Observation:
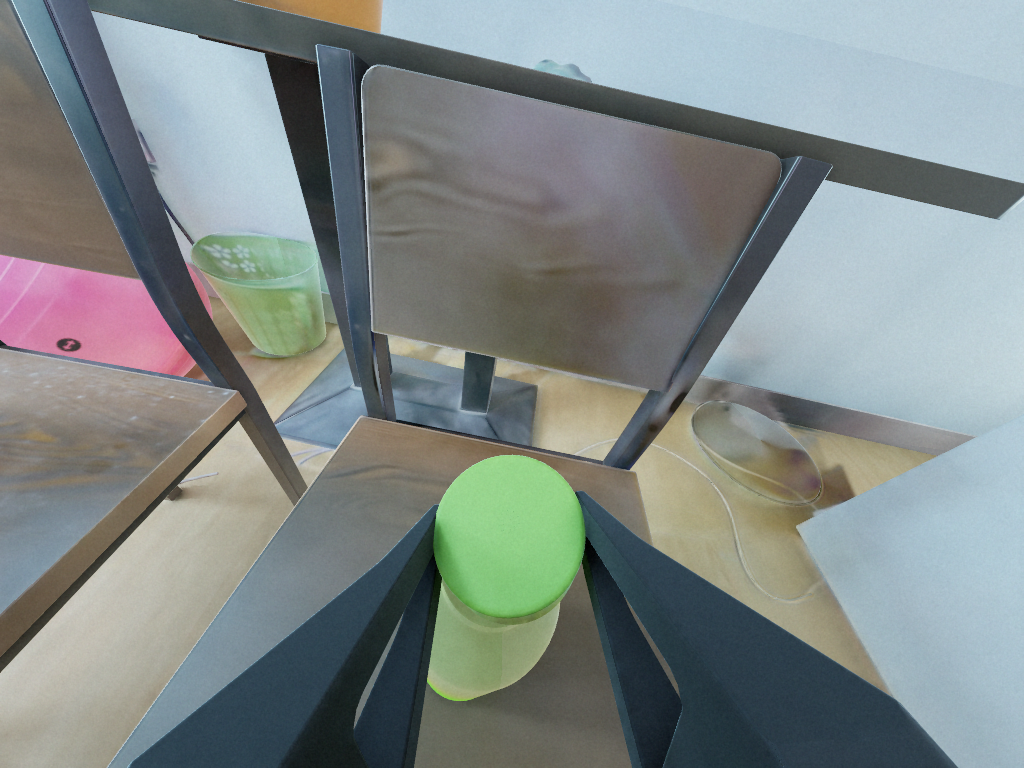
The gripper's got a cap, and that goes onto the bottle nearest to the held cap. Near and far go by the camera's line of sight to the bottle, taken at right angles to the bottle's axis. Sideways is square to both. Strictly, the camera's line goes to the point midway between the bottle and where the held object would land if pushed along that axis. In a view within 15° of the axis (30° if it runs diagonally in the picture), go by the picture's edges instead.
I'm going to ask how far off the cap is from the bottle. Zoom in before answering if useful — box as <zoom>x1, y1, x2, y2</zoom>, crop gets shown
<zoom>340, 440, 570, 670</zoom>
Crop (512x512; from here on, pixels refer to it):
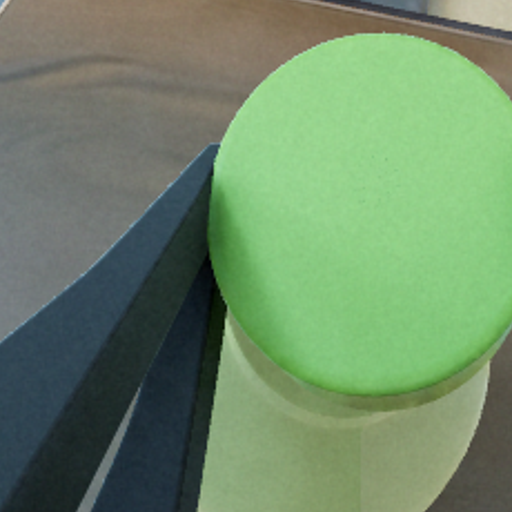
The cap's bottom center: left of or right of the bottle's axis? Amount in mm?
Right, 2.7 mm
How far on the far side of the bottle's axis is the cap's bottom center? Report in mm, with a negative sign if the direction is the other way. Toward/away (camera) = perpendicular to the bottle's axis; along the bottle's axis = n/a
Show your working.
Bottom at [382, 226], bottle at [349, 260]
Gap along the axis ≈ 6.2 mm
Pushed straight on, it lands at [376, 239]
Its miss has a component of 31.3 px farther from the camera
Scale that way ≈ 6.27 px/mm
Offset = 31.3 / 6.27 = 5.0 mm
So: 5.0
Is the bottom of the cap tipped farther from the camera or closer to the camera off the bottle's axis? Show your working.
Bottom at [382, 226]
20 mm back along its center line: [375, 185]
If it were straight, that would be at [404, 176]
The difference has a component of 20.5 px closer to the camera
At about 6.81 px/mm, that's 20.5 / 6.81 = 3.0 mm
Its rear end leans asin(3.0 / 20) = 9° that way, so its bottom points farther from the camera
So: Farther
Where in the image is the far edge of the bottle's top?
[397, 151]
